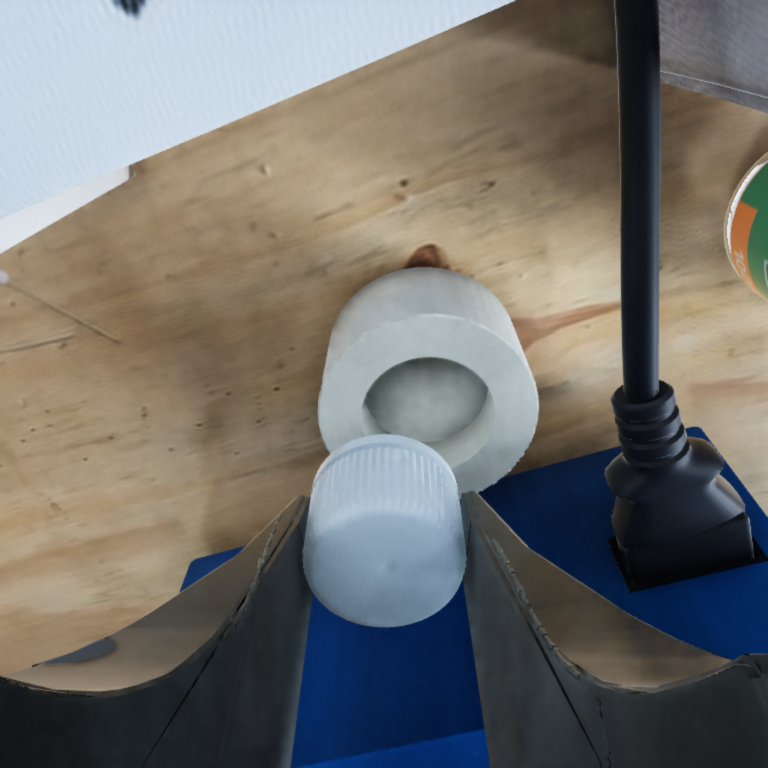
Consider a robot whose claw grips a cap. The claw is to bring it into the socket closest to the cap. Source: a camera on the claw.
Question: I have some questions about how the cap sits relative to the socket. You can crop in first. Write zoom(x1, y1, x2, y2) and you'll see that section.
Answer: zoom(150, 280, 530, 660)
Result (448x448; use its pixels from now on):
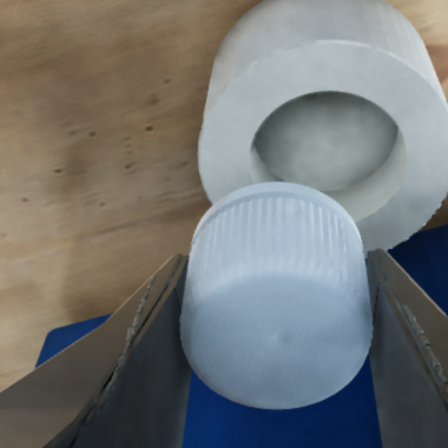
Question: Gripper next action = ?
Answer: Move the cap 0.0108 m right and 0.0025 m toward the camera. Then guide it straight in.
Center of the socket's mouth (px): (327, 161)
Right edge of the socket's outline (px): (406, 158)
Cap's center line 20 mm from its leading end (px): (276, 328)
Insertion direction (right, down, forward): [0.01, -0.47, 0.88]
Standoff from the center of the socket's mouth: 0.0287 m
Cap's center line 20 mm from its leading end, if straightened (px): (275, 330)
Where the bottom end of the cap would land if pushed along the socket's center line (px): (278, 173)
